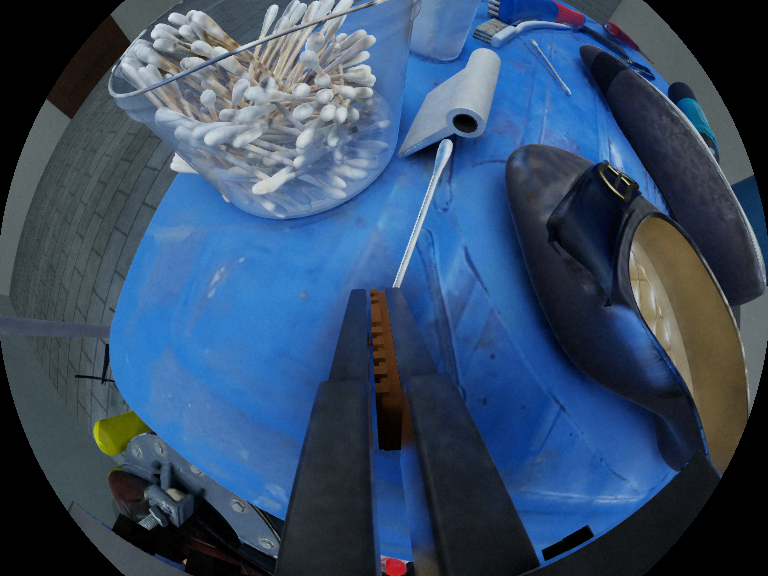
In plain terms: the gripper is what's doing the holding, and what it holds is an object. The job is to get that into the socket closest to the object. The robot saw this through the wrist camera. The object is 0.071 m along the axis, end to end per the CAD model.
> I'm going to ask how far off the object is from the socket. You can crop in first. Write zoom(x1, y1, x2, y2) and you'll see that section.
zoom(370, 70, 520, 220)
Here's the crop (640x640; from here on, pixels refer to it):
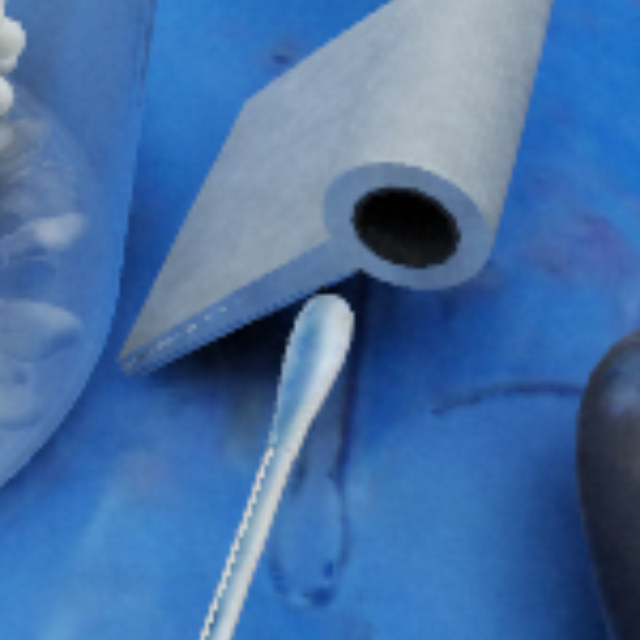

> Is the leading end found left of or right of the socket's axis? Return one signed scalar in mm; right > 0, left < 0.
-3.3

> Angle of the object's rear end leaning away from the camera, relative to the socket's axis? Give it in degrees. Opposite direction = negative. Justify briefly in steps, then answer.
Leading end at (333, 300)
20 mm back along its center line: (260, 510)
If it were straight, that would be at (261, 492)
The difference has a component of 19.3 px away from the camera
At about 7.15 px/mm, that's 19.3 / 7.15 = 2.7 mm
Its rear end leans asin(2.7 / 20) = 8° that way, so its leading end points towards the camera
Final answer: +8

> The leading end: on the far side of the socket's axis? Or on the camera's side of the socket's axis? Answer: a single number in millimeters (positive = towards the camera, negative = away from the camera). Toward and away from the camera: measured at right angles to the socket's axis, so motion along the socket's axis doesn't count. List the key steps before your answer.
Leading end at (333, 300), socket at (405, 228)
Gap along the axis ≈ 2.6 mm
Pushed straight in, it lands at (341, 279)
Its miss has a component of 70.3 px away from the camera
Scale that way ≈ 8.66 px/mm
Offset = 70.3 / 8.66 = 8.1 mm
Final answer: -8.1
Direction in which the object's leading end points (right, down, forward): [0.34, -0.94, 0.00]
